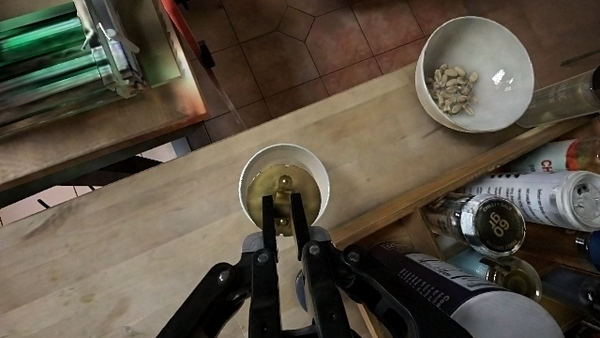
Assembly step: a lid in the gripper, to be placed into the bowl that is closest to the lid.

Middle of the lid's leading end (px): (284, 200)
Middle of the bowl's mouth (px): (285, 188)
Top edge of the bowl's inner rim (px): (285, 145)
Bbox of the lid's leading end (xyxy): [246, 163, 321, 236]
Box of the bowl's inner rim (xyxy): [241, 145, 328, 232]
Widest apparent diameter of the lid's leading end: 75 px
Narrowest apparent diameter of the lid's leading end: 72 px
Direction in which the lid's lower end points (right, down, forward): [-0.04, -0.11, 0.99]
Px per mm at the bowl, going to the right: 1.0
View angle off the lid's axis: 15°
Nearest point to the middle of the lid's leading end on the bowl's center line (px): (285, 187)
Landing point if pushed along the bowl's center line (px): (284, 199)
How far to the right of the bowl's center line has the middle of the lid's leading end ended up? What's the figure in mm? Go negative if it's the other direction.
-1.1
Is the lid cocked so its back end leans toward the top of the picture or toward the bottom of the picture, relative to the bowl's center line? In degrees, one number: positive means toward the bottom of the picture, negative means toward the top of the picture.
12
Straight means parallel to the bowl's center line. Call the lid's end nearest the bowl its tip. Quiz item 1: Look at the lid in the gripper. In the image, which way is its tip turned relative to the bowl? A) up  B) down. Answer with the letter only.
A
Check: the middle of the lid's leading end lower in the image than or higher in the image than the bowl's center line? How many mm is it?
Lower, 10.5 mm
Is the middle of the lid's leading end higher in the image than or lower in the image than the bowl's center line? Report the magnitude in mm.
Lower, 10.5 mm
